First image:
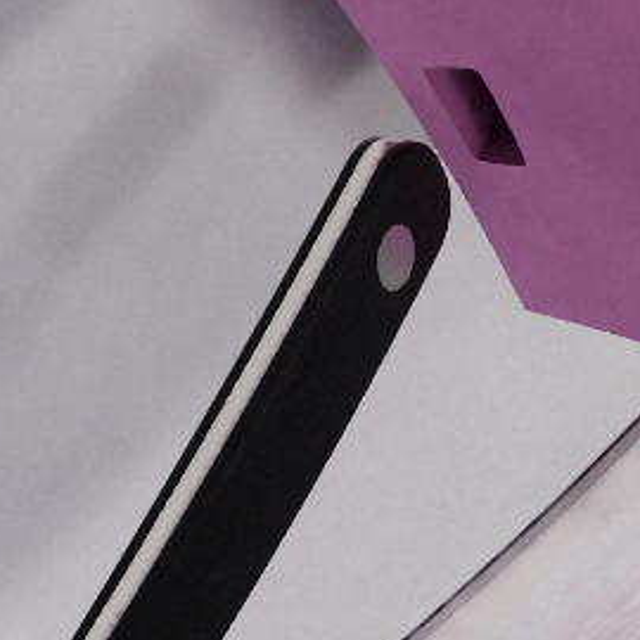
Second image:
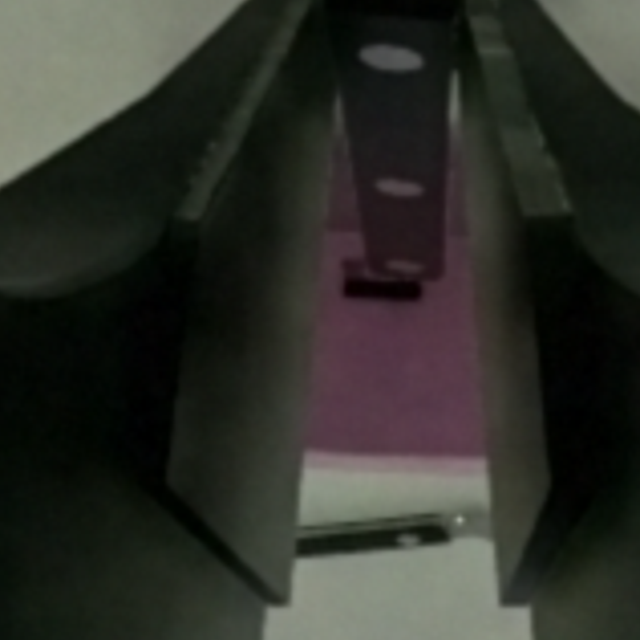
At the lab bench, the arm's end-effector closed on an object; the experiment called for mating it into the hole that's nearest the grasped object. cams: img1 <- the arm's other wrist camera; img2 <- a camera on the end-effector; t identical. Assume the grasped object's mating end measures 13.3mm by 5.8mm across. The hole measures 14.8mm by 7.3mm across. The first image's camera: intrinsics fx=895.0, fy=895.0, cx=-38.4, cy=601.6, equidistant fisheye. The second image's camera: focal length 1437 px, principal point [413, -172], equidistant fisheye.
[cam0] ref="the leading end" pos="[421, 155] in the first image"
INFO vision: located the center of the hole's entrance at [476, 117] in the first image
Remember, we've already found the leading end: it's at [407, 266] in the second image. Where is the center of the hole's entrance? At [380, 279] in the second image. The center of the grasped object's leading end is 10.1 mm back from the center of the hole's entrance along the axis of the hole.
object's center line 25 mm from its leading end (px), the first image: [312, 360]
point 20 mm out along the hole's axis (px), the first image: [405, 261]
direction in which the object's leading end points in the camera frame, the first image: [0.51, -0.85, -0.14]
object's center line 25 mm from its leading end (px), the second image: [405, 230]
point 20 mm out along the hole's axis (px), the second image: [377, 253]
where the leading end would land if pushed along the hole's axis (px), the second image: [407, 278]
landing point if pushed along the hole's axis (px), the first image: [456, 85]
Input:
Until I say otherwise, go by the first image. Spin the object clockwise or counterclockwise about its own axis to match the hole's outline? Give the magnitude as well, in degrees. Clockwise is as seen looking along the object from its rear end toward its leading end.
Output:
4 degrees counterclockwise
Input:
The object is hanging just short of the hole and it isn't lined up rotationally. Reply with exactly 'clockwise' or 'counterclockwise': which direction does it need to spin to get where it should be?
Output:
counterclockwise
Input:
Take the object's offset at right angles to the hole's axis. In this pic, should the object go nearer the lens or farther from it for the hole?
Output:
Farther
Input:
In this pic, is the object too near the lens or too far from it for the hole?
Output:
Too near
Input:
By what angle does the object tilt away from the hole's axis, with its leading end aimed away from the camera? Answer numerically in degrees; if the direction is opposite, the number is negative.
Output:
0
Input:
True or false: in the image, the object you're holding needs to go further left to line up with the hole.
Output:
False
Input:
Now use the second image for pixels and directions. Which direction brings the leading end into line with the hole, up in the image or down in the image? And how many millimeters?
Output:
0.1 mm down
